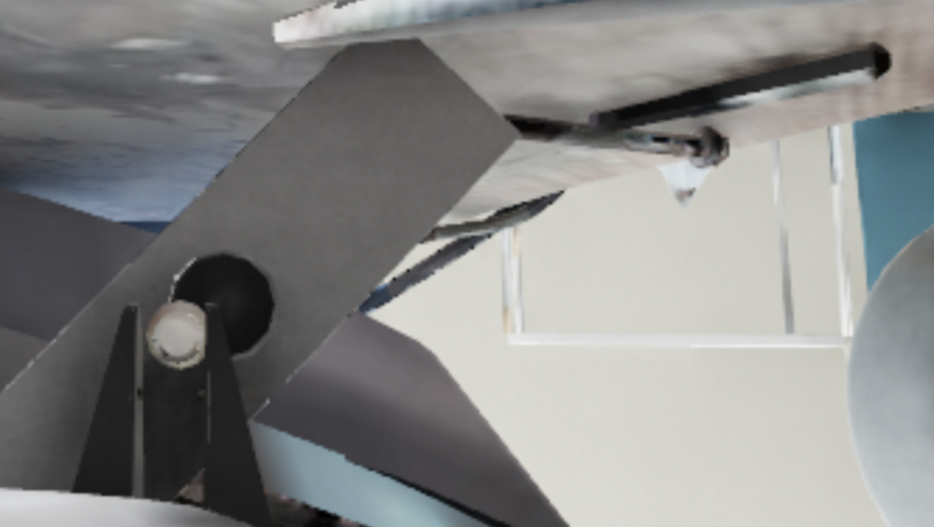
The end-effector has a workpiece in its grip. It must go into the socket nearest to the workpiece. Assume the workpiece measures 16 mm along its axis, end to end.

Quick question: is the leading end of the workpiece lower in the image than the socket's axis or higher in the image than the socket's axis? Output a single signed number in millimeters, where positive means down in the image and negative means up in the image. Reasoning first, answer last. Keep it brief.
Leading end at [180, 333], socket at [224, 305]
Gap along the axis ≈ 2.4 mm
Pushed straight in, it lands at [180, 333]
Its miss has a component of 27.2 px down in the image
Scale that way ≈ 8.7 px/mm
Offset = 27.2 / 8.7 = 3.1 mm
Answer: 3.1
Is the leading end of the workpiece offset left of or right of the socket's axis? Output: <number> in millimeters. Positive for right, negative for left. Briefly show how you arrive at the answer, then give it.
Leading end at [180, 333], socket at [224, 305]
Gap along the axis ≈ 2.4 mm
Pushed straight in, it lands at [180, 333]
Its miss has a component of 43.4 px left
Scale that way ≈ 8.62 px/mm
Offset = 43.4 / 8.62 = 5.0 mm
Answer: -5.0
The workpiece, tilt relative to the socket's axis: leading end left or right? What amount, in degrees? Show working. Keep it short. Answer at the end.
Leading end at [180, 333]
10 mm back along its center line: [178, 336]
If it were straight, that would be at [178, 337]
The difference has a component of 0.0 px right
At about 9.66 px/mm, that's 0.0 / 9.66 = 0.0 mm
Its back end leans asin(0.0 / 10) = 0° that way
Answer: 0 degrees
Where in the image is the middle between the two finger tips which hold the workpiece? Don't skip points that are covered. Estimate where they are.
[179, 294]
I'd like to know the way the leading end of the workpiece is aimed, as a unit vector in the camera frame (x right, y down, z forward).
[-0.03, 0.13, 0.99]
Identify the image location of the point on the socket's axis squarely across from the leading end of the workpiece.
[224, 305]
